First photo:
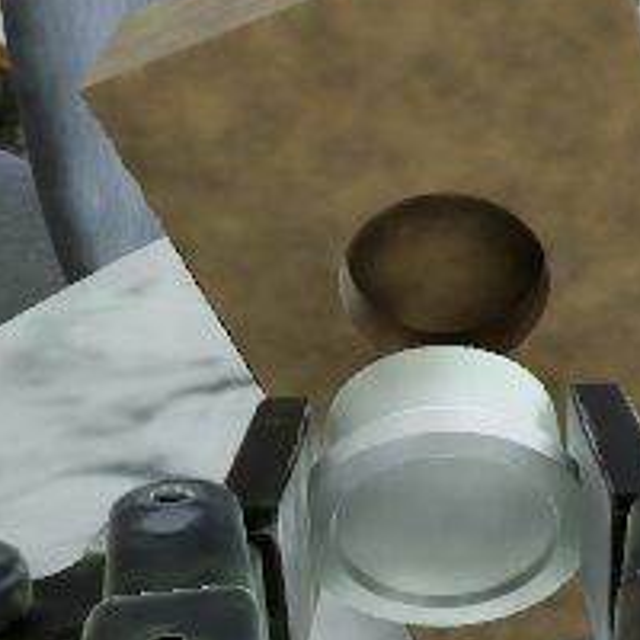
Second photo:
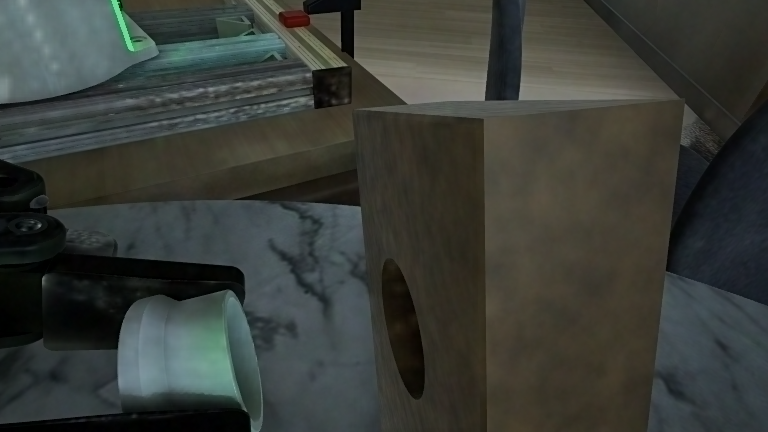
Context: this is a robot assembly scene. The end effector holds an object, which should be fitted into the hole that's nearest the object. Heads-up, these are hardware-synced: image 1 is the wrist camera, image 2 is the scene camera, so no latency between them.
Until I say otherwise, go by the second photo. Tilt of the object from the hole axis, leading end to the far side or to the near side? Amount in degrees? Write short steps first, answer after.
If it were straight, the object would be seen about 97° from end-on
It's seen about 100° from end-on
Its rear end leans 100 - 97 = 3° to the far side, so its leading end points to the near side
=> Near side, 3°
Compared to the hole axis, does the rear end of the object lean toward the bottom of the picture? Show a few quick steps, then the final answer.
Leading end at (245, 357)
10 mm back along its center line: (194, 372)
If it were straight, that would be at (193, 368)
The difference has a component of 4.4 px toward the bottom of the picture
At about 5.2 px/mm, that's 4.4 / 5.2 = 0.8 mm
Its rear end leans asin(0.8 / 10) = 5° that way, so its leading end points toward the top of the picture
=> Yes
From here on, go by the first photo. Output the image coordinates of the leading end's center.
(441, 431)
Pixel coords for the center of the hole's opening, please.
(444, 285)
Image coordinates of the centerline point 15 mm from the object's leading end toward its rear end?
(445, 524)
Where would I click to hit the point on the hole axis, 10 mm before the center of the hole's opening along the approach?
(445, 324)
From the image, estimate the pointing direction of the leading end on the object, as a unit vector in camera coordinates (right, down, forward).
[-0.04, -0.64, 0.77]
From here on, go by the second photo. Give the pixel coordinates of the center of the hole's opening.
(400, 326)
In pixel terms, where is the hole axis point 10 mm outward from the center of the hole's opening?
(356, 335)
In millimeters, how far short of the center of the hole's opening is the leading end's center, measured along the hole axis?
33.2 mm
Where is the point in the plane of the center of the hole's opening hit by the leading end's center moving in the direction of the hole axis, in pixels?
(399, 325)
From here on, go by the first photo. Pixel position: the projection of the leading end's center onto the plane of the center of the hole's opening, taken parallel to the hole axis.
(441, 286)
